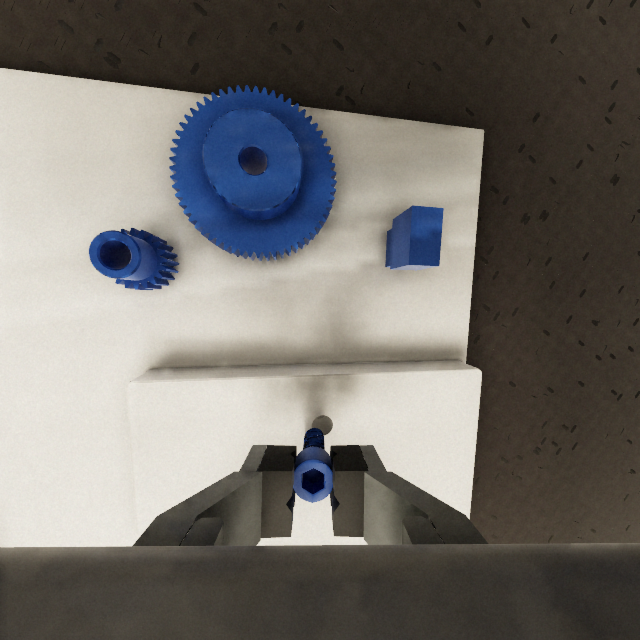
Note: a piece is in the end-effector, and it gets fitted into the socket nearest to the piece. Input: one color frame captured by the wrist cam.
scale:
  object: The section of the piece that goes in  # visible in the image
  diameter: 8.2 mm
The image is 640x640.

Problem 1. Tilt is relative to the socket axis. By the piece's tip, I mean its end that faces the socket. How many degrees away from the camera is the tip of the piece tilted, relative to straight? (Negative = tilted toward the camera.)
9°
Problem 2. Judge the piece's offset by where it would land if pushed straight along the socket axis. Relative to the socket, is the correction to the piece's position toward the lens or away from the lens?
Toward the lens
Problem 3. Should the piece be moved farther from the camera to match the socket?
No
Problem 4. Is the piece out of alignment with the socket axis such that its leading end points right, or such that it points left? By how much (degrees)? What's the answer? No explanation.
Right, 6°
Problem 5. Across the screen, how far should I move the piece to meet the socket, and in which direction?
5 mm to the right
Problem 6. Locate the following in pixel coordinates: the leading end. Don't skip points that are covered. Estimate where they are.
(314,437)
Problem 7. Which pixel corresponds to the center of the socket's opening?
(322,425)
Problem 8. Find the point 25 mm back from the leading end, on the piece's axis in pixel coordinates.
(313,474)
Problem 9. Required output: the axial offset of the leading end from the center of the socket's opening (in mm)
2 mm
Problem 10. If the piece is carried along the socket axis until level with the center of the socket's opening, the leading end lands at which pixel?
(313,434)
